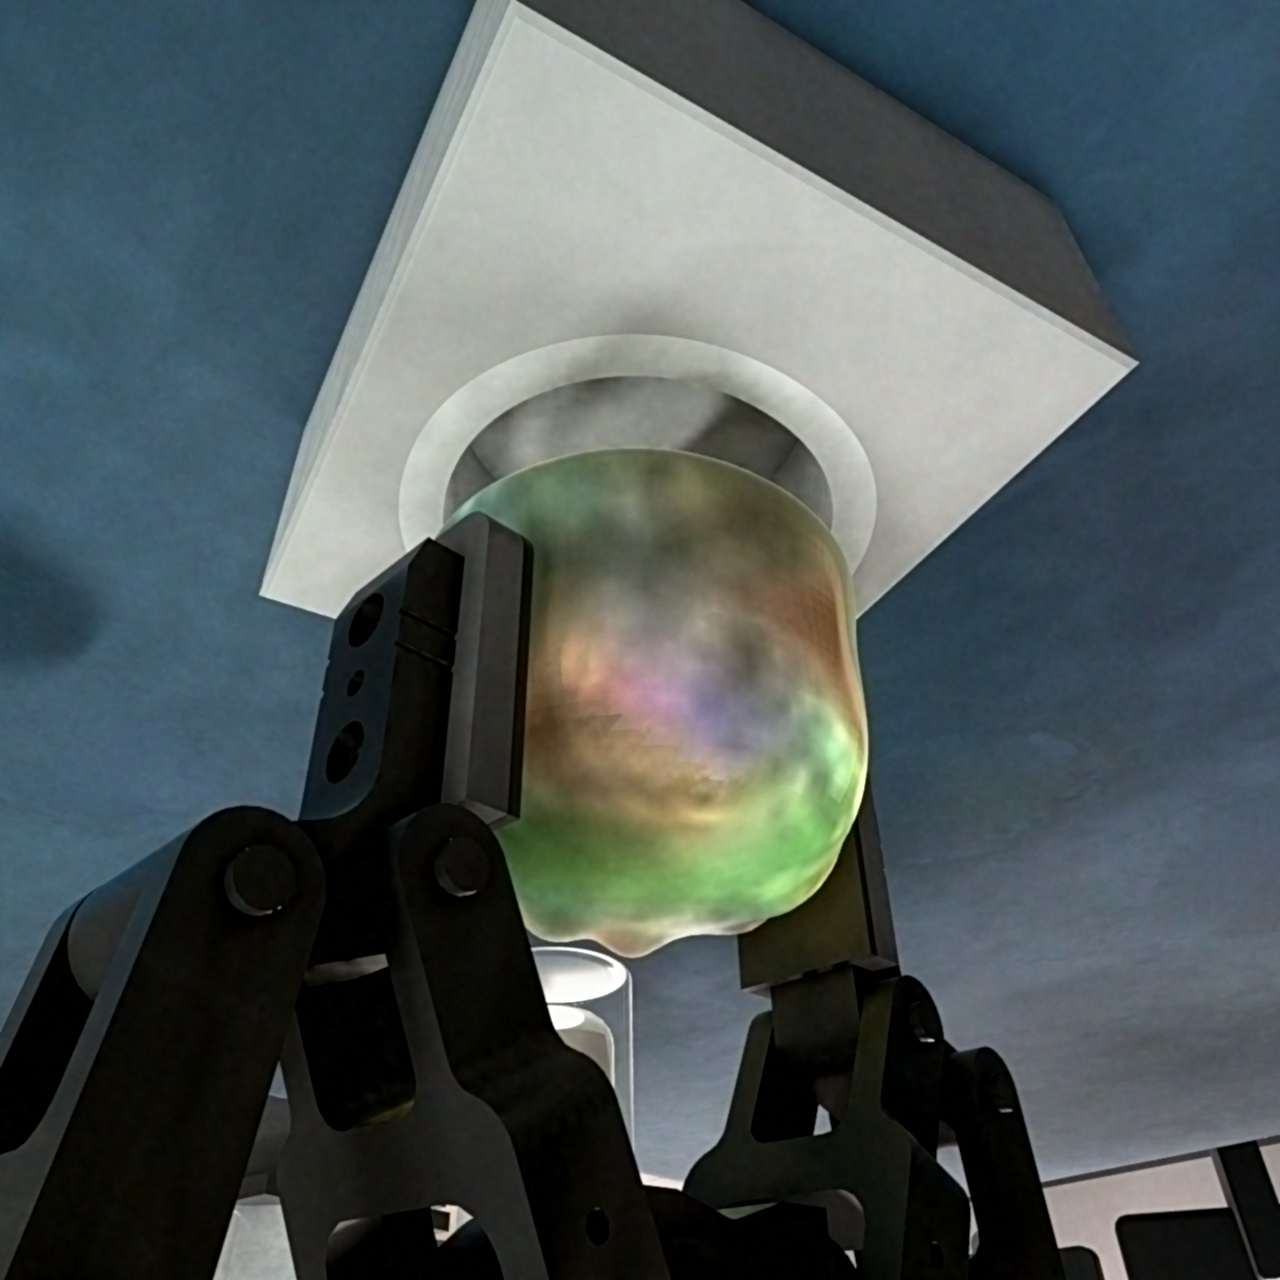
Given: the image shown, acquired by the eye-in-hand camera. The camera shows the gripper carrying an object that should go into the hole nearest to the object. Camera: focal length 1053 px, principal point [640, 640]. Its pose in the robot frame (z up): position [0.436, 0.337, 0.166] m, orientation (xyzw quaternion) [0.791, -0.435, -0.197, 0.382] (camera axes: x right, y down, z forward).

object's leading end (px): [633, 586]
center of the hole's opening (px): [638, 532]
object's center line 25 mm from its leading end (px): [637, 734]
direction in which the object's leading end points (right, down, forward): [-0.02, -0.82, 0.57]

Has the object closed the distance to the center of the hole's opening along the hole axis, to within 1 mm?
no
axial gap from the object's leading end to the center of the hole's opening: 18 mm
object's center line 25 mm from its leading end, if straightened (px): [637, 727]
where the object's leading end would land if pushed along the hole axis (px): [632, 503]

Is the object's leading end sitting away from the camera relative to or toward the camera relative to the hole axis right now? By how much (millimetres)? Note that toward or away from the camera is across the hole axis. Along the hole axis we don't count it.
6 mm toward

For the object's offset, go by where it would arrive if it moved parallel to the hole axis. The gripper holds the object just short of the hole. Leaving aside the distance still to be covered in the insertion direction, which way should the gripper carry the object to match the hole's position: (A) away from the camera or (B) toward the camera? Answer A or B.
A

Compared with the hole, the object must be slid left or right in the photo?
Right

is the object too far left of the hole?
yes

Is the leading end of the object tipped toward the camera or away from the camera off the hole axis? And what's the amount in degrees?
4° toward

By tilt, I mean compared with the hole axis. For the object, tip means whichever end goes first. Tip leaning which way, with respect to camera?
Toward the camera.

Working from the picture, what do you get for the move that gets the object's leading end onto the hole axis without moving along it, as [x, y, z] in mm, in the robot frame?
[-4.8, -4.3, 0.0]

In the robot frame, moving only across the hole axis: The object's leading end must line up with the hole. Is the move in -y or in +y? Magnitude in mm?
4 mm -y

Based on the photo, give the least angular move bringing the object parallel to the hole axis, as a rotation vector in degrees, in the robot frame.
[-2, 3, 0]

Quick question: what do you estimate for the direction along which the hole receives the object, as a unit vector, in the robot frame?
[0.00, 0.00, -1.00]
